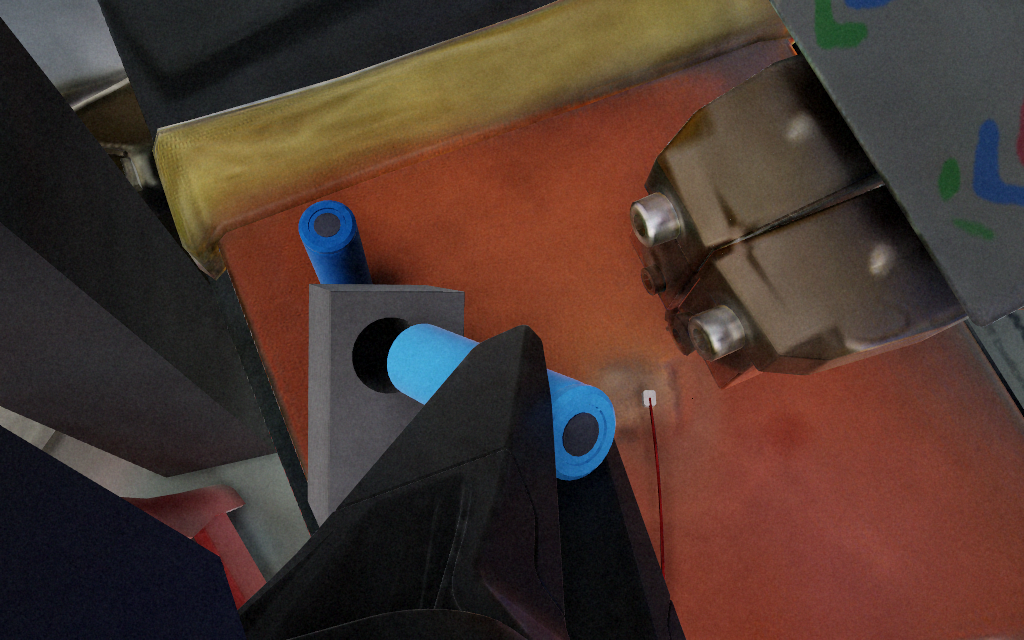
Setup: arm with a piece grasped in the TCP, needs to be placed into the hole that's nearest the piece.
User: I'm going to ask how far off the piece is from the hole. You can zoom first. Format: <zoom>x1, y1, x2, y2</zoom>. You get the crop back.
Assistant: <zoom>310, 240, 480, 410</zoom>
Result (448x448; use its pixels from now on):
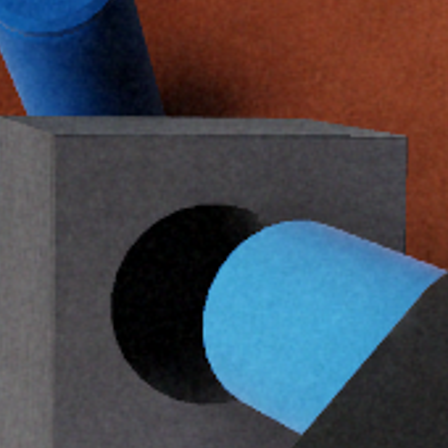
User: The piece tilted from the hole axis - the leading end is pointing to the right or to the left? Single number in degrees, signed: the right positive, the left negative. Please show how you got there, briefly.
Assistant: Leading end at (285, 313)
10 mm back along its center line: (353, 345)
If it were straight, that would be at (322, 332)
The difference has a component of 32.6 px to the right
At about 14.02 px/mm, that's 32.6 / 14.02 = 2.3 mm
Its rear end leans asin(2.3 / 10) = 13° that way, so its leading end points to the left
So: -13
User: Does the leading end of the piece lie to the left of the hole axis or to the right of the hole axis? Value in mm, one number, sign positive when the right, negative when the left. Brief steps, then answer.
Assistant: Leading end at (285, 313), hole at (212, 304)
Gap along the axis ≈ 13.7 mm
Pushed straight in, it lands at (242, 291)
Its miss has a component of 29.9 px to the right
Scale that way ≈ 12.53 px/mm
Offset = 29.9 / 12.53 = 2.4 mm
So: 2.4
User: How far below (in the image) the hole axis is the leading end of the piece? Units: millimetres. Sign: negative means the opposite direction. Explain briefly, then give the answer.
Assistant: Leading end at (285, 313), hole at (212, 304)
Gap along the axis ≈ 13.7 mm
Pushed straight in, it lands at (242, 291)
Its miss has a component of 11.8 px toward the top of the picture
Scale that way ≈ 12.63 px/mm
Offset = 11.8 / 12.63 = 0.9 mm
So: -0.9
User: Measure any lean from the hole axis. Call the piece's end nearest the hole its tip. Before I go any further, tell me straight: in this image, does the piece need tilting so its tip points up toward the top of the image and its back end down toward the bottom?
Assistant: No
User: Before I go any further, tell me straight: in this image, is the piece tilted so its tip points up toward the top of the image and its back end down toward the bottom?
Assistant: Yes
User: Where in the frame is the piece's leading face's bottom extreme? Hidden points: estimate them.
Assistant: (281, 407)
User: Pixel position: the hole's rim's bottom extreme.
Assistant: (213, 404)
